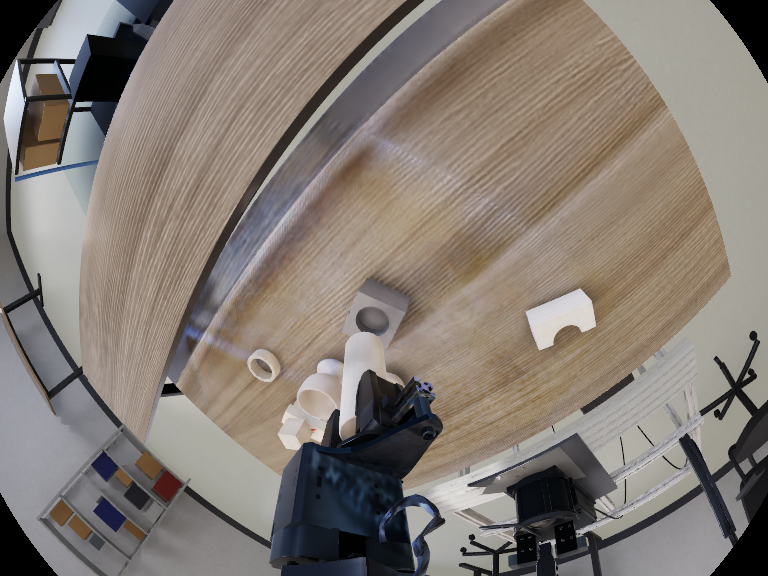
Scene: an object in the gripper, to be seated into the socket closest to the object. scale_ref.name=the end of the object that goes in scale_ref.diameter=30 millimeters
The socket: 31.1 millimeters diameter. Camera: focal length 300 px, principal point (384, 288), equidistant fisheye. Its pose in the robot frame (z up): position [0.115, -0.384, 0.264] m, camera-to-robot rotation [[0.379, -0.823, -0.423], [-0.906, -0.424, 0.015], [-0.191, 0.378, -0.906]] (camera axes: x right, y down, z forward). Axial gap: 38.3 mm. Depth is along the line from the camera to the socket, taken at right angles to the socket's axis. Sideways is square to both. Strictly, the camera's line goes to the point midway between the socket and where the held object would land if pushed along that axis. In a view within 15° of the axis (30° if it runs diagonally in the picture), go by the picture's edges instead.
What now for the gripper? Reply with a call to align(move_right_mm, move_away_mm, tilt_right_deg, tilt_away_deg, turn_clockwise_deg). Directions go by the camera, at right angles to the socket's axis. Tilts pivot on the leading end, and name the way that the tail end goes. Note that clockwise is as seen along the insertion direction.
align(-3.3, -1.9, -13, 9, 0)
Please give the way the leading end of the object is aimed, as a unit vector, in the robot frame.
[-0.15, 0.22, -0.96]
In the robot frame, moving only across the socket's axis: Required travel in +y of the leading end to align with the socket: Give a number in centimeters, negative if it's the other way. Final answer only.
0.33
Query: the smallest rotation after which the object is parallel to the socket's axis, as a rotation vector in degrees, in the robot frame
[-13, -9, 0]
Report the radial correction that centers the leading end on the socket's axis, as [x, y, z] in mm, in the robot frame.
[1.9, 3.3, 0.0]
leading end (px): (364, 348)
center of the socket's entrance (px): (372, 321)
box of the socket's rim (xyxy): [355, 306, 389, 336]
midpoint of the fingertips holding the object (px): (363, 400)
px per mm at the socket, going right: 1.1
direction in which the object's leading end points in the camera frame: [-0.07, -0.33, 0.94]
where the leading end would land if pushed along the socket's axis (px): (374, 325)
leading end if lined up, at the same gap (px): (361, 344)
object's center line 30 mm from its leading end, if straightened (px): (353, 371)
